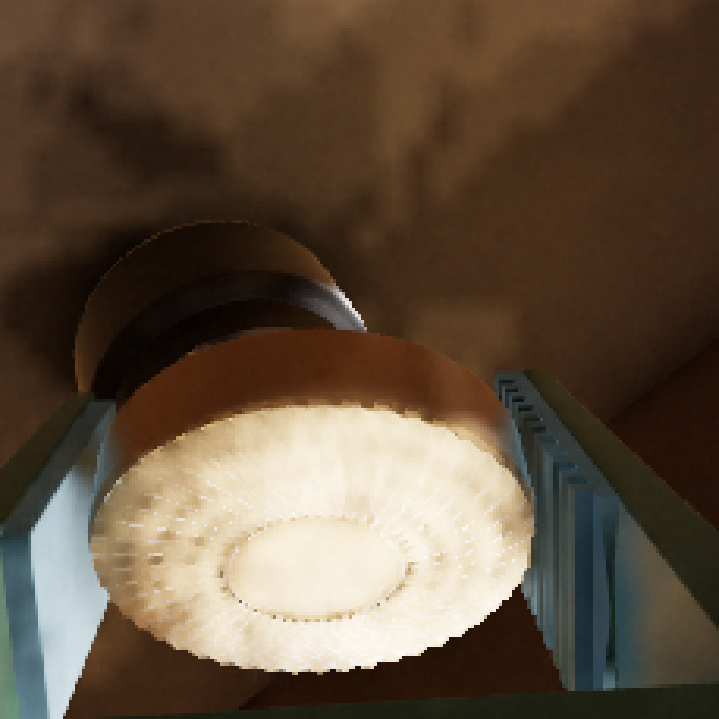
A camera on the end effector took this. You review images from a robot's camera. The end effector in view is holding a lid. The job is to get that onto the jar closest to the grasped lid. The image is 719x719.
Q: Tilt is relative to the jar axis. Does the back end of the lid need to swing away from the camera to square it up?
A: No
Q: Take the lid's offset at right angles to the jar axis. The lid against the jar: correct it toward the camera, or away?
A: away
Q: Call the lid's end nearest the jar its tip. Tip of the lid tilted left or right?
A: Right
